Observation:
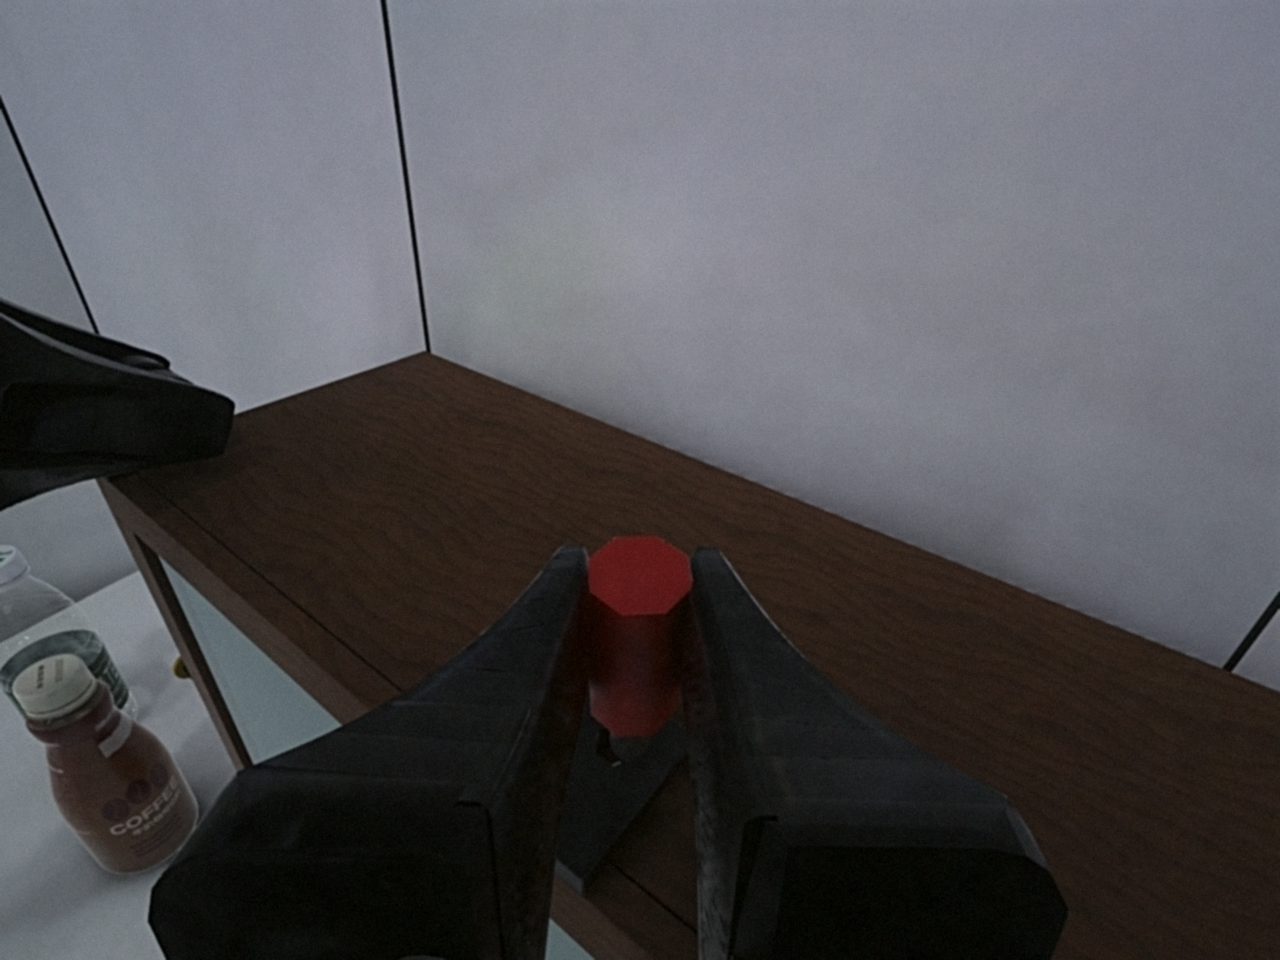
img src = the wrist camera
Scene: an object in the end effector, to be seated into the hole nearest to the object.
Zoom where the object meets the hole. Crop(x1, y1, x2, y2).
crop(500, 620, 710, 830)
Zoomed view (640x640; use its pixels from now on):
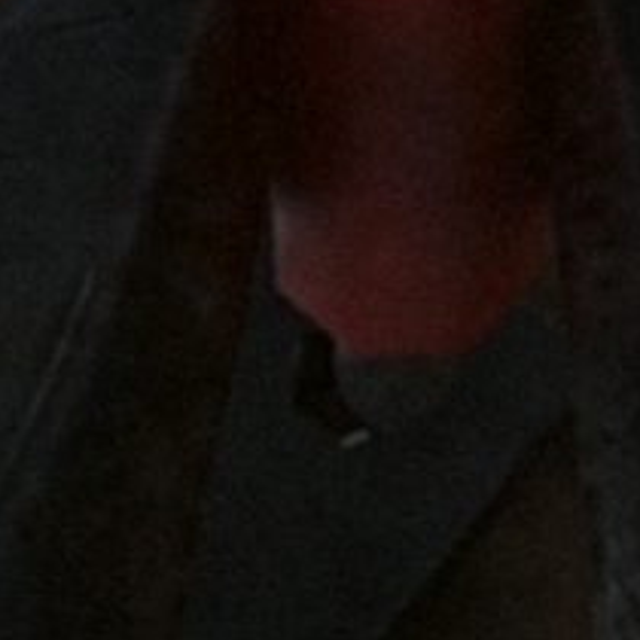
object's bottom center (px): (392, 404)
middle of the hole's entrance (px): (357, 377)
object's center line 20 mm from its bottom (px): (401, 251)
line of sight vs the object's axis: 26°
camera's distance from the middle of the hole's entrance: 15.7 cm
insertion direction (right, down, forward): [-0.04, 0.84, 0.54]
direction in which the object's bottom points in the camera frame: [-0.04, 0.75, 0.66]
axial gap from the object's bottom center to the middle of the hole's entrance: 0.4 cm
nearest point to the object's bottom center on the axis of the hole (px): (358, 344)

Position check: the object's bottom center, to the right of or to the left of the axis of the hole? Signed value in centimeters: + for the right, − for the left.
0.3

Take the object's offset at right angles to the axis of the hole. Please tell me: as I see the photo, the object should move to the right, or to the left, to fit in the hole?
To the left

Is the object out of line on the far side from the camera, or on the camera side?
On the camera side, 5 mm.

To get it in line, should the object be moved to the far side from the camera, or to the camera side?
To the far side from the camera, 5 mm.

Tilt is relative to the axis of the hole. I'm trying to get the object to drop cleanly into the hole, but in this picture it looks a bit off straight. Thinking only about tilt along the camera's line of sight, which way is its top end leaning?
Toward the camera

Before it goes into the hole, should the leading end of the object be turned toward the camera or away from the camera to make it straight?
toward
